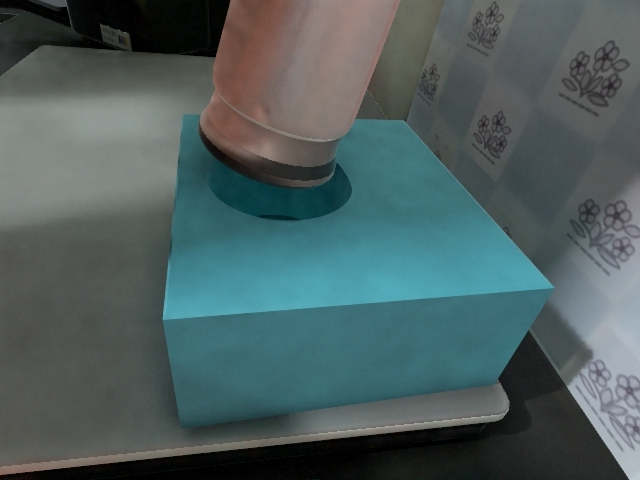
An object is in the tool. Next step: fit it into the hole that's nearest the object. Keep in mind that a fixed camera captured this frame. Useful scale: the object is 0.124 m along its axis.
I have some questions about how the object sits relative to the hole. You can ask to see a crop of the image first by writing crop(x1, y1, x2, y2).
crop(40, 0, 410, 370)
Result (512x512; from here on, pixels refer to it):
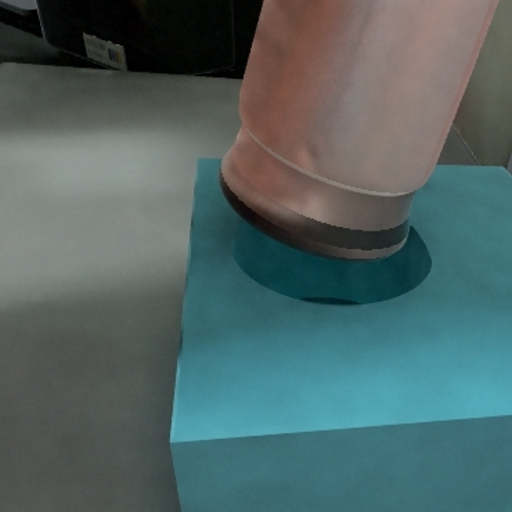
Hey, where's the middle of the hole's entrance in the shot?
(334, 245)
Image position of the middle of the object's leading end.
(315, 207)
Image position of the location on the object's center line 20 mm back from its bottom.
(341, 128)
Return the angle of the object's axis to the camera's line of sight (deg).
65
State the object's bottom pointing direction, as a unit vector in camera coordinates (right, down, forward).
[-0.36, 0.75, 0.55]
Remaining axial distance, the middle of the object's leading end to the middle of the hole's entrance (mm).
7 mm
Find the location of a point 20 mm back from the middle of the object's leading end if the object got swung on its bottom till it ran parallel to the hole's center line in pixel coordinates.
(318, 123)
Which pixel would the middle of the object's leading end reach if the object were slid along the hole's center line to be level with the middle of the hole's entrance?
(314, 231)
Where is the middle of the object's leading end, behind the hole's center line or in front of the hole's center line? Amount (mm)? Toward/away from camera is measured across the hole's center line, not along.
6 mm behind
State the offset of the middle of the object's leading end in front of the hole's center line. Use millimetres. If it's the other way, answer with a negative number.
-6
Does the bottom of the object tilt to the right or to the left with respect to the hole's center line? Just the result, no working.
left
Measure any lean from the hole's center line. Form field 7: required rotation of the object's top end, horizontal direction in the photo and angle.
Left, 15°
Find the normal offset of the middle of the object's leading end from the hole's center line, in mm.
8
